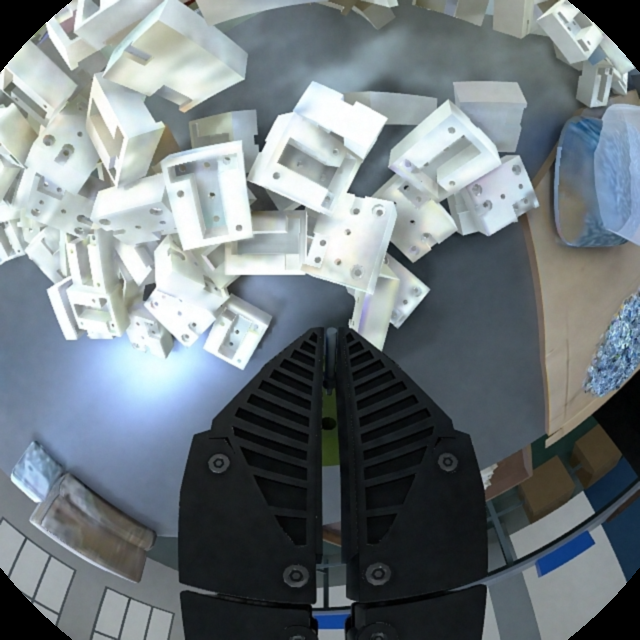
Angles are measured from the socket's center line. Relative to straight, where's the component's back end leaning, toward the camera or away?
It's leaning toward the camera.

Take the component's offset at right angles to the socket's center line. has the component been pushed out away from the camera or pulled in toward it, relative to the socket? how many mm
pulled in toward the camera, 6.9 mm

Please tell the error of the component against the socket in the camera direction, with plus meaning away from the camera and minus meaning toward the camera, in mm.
-6.9 mm
